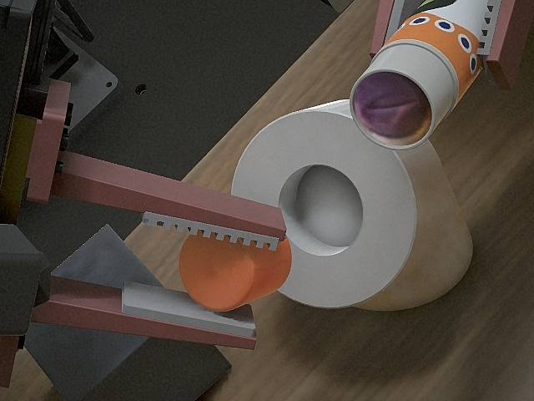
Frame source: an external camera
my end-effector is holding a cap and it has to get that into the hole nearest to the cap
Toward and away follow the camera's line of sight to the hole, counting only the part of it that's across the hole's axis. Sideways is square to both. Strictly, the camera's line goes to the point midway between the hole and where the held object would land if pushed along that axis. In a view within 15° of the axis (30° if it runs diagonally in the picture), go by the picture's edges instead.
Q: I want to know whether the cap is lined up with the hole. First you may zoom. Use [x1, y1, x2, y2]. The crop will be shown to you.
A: [150, 40, 410, 300]
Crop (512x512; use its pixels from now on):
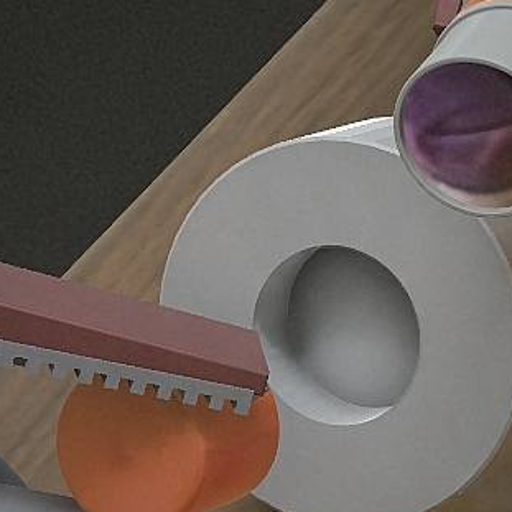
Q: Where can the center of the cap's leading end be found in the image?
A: (205, 421)
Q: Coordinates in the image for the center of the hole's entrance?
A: (335, 335)
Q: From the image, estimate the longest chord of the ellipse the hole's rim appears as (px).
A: 183 px
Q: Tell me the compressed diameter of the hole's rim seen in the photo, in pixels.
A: 164 px
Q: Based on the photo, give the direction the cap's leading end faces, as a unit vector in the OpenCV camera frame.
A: [0.48, -0.16, 0.86]
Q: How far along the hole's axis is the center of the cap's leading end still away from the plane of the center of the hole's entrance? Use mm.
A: 39 mm
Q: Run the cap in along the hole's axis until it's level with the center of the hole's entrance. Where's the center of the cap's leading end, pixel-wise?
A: (304, 375)
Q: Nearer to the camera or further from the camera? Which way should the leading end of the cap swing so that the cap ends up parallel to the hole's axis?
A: further
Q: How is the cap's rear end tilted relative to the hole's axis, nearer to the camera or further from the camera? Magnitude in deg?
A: further, 3°
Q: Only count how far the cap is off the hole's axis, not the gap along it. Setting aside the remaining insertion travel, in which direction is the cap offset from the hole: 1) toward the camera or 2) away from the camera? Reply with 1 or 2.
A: 2
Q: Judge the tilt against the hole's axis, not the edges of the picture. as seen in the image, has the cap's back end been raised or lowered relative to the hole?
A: it's been raised.
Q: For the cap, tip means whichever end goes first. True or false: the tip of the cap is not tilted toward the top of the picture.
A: True
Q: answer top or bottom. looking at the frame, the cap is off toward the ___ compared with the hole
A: bottom
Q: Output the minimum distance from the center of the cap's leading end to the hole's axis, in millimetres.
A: 10 mm
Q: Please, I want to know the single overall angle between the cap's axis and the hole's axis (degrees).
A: 3°
